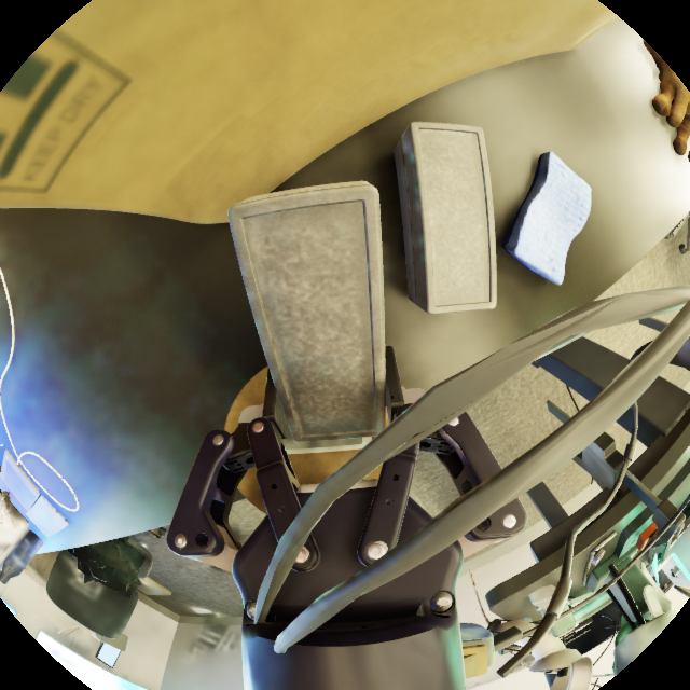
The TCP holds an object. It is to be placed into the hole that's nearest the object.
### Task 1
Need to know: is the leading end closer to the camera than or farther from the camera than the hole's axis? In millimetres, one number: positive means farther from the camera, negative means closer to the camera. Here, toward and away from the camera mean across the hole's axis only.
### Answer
-3.7
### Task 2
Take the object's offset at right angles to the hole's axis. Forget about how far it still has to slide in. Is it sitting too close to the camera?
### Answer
Yes
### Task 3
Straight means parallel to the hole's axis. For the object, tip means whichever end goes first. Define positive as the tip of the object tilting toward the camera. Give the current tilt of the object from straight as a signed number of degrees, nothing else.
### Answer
14
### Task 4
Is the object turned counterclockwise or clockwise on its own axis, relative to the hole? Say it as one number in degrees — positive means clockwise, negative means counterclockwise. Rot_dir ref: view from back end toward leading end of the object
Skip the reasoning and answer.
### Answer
1
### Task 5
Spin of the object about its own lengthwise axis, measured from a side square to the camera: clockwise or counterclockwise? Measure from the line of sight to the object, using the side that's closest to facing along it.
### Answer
Clockwise
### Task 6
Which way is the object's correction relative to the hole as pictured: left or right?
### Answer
Left
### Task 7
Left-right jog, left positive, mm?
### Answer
13.6 mm
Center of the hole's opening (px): (316, 425)
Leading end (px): (339, 421)
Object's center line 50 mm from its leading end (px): (327, 356)
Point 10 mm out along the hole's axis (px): (314, 418)
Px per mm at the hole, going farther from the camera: 1.4
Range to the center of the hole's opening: 18.5 cm
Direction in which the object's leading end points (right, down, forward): [0.10, 0.81, 0.57]
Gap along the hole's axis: 5.2 mm
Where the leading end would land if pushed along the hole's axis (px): (339, 425)
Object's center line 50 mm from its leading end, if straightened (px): (330, 374)
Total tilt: 14°
